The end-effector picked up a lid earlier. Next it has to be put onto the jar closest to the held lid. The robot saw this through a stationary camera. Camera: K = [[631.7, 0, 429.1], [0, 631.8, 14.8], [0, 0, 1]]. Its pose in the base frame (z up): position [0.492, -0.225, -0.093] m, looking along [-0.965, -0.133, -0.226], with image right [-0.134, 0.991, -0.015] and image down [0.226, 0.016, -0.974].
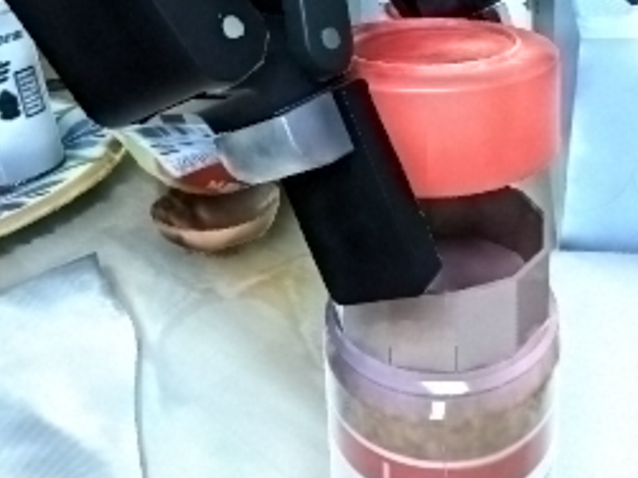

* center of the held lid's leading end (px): (428, 134)
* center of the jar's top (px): (440, 224)
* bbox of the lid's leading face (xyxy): [297, 91, 559, 198]
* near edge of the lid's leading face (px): (428, 198)
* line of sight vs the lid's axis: 67°
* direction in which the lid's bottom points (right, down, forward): [0.01, 0.98, 0.22]
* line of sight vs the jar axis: 59°
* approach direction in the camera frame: [0.02, 0.97, 0.23]
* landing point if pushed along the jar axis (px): (430, 221)
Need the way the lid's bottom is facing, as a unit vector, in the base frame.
[0.01, 0.00, -1.00]
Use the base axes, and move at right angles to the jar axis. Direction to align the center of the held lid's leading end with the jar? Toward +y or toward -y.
+y
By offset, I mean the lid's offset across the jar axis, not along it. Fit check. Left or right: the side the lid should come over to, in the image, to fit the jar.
Right
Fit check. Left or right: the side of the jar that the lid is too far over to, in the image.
Left
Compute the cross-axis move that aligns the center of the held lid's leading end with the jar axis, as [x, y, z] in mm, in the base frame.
[0.6, 2.4, 0.0]
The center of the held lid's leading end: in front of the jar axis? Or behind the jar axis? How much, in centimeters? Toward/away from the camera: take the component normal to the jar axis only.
0.09 cm behind
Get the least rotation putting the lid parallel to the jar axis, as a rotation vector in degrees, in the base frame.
[0, 1, 0]
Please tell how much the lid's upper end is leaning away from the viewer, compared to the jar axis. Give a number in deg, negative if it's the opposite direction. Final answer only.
1
